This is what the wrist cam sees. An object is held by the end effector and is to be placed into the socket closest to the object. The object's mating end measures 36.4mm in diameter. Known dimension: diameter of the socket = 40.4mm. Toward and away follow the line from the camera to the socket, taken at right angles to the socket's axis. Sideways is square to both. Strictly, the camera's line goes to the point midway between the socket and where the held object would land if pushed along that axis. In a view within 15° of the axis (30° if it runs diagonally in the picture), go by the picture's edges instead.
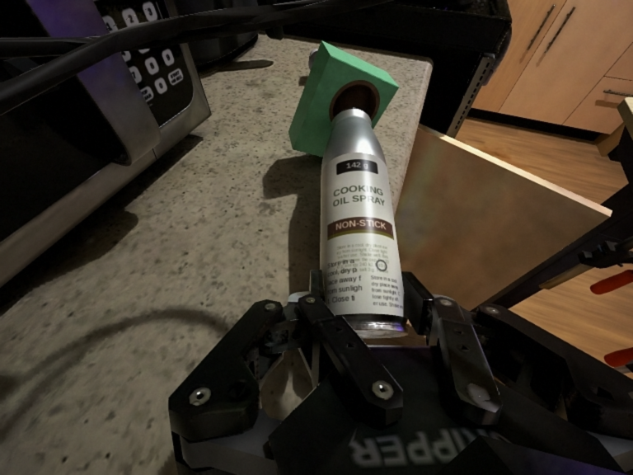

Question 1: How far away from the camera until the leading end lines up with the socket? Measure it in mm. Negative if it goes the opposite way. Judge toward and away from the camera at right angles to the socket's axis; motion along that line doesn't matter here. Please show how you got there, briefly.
Leading end at (350, 118), socket at (354, 108)
Gap along the axis ≈ 4.2 mm
Pushed straight in, it lands at (349, 116)
Its miss has a component of 3.6 px away from the camera
Scale that way ≈ 0.96 px/mm
Offset = 3.6 / 0.96 = 3.8 mm
Answer: -3.8
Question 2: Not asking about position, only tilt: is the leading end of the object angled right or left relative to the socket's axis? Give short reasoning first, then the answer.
Leading end at (350, 118)
50 mm back along its center line: (352, 160)
If it were straight, that would be at (367, 152)
The difference has a component of 17.0 px left
At about 1.28 px/mm, that's 17.0 / 1.28 = 13.3 mm
Its rear end leans asin(13.3 / 50) = 15° that way, so its leading end points right
Answer: right
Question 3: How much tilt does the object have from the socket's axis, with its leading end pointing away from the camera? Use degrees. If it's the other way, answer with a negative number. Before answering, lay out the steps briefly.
Leading end at (350, 118)
50 mm back along its center line: (352, 160)
If it were straight, that would be at (367, 152)
The difference has a component of 1.0 px away from the camera
At about 0.92 px/mm, that's 1.0 / 0.92 = 1.1 mm
Its rear end leans asin(1.1 / 50) = 1° that way, so its leading end points towards the camera
Answer: -1
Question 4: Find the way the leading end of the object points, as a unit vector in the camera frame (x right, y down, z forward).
[0.02, -0.90, 0.44]
